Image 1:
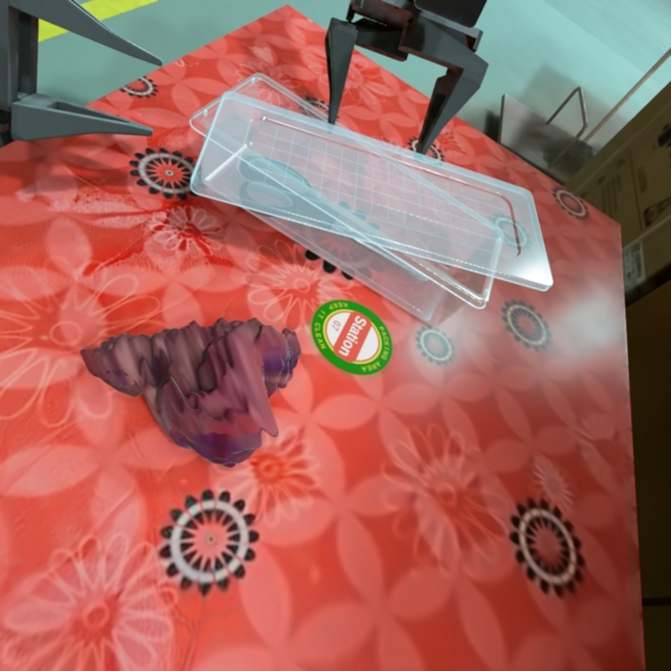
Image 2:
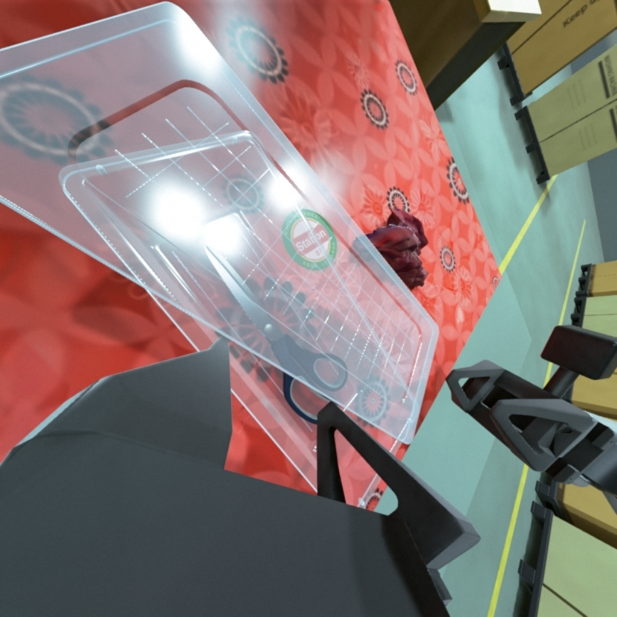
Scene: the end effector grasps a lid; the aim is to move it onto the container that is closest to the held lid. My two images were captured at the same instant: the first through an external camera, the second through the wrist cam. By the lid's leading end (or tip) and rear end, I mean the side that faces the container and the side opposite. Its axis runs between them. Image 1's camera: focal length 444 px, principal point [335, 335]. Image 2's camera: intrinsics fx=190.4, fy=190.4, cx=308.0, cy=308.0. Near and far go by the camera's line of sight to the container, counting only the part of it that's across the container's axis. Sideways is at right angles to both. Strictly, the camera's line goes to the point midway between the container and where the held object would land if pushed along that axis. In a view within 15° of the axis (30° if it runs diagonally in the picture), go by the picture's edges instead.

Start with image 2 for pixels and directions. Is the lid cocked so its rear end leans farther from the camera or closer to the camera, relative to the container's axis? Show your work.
If it were straight, the lid would be seen about 33° from end-on
It's seen about 37° from end-on
Its rear end leans 37 - 33 = 4° farther from the camera, so its leading end points closer to the camera
=> farther

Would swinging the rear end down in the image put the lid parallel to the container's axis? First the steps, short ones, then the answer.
Leading end at [320, 287]
10 mm back along its center line: [329, 284]
If it were straight, that would be at [328, 283]
The difference has a component of 0.5 px down in the image
At about 1.57 px/mm, that's 0.5 / 1.57 = 0.3 mm
Its rear end leans asin(0.3 / 10) = 2° that way, so its leading end points up in the image
=> no

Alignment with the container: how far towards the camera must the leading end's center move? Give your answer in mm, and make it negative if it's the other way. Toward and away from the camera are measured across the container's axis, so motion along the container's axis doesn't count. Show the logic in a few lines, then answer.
Image 2: leading end at [320, 287], container at [303, 333]
Image 1: leading end at [386, 194], container at [365, 180]
Let g be the gap along the axis, d the offset away from image 2's camera, and s the offset downward in image 2
s ≈ -29.9 mm
In image 2 it looks 10.0 mm out along the axis: 0.43 g + 0.87 d + 0.22 s = 10.0
In image 1 it looks -0.9 mm out along the axis: 0.84 g - 0.47 d + 0.27 s = -0.9
Solving: g = 15.0 mm, d = 11.6 mm
=> 11.6

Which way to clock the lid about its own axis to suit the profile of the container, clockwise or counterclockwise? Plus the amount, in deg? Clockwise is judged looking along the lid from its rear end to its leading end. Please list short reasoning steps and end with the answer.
Across its leading end, its midline runs from [65, 52] to [420, 379]
Matched to the container, that would run from [176, 40] to [402, 427]
So it's rolled about 20° counterclockwise
=> 20° clockwise

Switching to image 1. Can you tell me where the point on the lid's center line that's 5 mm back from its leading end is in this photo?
[388, 189]

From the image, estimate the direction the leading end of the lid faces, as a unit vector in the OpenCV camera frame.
[-0.29, 0.49, 0.82]

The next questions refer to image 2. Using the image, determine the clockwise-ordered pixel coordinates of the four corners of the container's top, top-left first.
[44, 168], [253, 127], [422, 409], [351, 532]

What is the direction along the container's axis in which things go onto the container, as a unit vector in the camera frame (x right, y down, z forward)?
[-0.46, 0.10, 0.89]

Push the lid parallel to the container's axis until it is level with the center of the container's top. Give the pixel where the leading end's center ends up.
[310, 290]

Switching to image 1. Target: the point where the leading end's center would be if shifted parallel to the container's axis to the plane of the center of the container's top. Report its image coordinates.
[377, 207]
